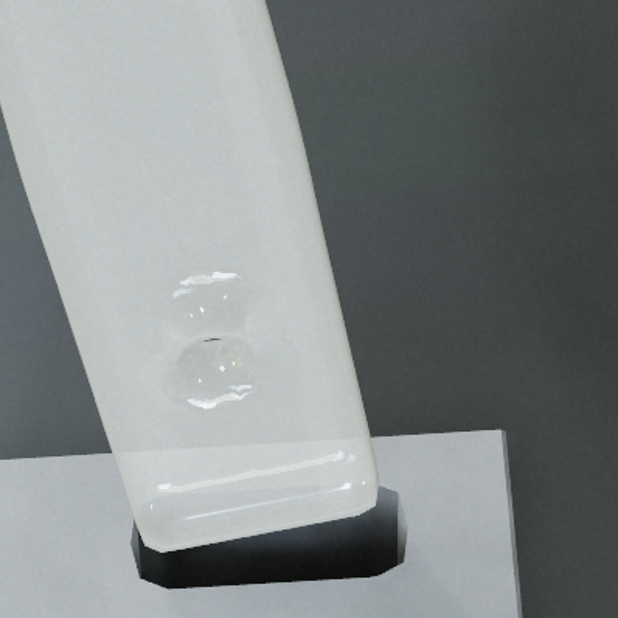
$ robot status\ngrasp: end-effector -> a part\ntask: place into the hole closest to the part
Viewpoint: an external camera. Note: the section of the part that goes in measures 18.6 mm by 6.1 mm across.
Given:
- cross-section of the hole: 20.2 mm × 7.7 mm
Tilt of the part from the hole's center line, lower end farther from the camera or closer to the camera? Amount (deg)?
11° closer
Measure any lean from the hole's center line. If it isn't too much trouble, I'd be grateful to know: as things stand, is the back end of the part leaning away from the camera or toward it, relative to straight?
Away
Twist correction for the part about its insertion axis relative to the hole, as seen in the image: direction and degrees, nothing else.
clockwise 4°
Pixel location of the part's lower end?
(261, 513)
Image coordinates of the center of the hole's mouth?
(269, 535)
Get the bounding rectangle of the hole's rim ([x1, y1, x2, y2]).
[130, 483, 408, 588]
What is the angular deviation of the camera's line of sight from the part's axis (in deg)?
39
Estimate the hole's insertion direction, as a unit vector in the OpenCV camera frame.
[0.08, 0.46, 0.88]
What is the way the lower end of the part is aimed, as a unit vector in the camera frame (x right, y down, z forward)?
[0.23, 0.61, 0.76]
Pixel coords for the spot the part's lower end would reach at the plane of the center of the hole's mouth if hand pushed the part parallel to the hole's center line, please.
(262, 535)
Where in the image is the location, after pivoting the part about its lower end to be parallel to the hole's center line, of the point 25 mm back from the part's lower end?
(255, 347)
